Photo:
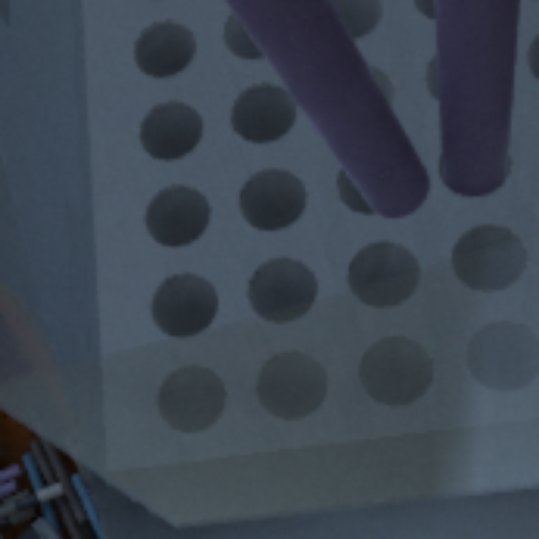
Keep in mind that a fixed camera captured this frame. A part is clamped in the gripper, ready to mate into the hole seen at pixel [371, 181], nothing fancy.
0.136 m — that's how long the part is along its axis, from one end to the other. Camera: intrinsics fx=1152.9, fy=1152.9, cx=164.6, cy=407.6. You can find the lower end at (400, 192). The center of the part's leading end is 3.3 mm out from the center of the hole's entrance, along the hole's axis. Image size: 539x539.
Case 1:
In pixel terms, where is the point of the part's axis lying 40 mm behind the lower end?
(298, 31)
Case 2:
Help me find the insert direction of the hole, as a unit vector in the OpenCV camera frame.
[0.25, 0.26, 0.93]
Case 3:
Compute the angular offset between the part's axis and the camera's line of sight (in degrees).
29°
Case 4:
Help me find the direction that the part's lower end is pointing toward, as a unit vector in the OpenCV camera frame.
[0.44, 0.25, 0.86]
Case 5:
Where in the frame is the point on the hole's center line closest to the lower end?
(369, 170)
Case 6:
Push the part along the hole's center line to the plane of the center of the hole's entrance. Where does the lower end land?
(401, 203)
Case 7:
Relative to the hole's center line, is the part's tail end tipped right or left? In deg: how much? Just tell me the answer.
Left, 12°
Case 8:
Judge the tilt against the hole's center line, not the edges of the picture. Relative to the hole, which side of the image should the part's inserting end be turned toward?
Left
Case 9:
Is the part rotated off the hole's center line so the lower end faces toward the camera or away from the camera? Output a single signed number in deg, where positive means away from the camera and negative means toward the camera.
-2
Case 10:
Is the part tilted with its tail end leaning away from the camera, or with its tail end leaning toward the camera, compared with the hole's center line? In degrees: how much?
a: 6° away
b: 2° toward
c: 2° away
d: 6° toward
c
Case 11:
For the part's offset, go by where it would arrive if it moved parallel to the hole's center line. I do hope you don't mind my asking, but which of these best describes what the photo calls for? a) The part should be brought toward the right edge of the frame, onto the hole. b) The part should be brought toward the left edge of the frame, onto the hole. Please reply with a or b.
b
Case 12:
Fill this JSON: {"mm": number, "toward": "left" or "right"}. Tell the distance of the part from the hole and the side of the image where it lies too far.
{"mm": 4, "toward": "right"}
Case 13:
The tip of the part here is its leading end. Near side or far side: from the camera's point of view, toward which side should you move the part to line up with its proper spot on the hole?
Far side
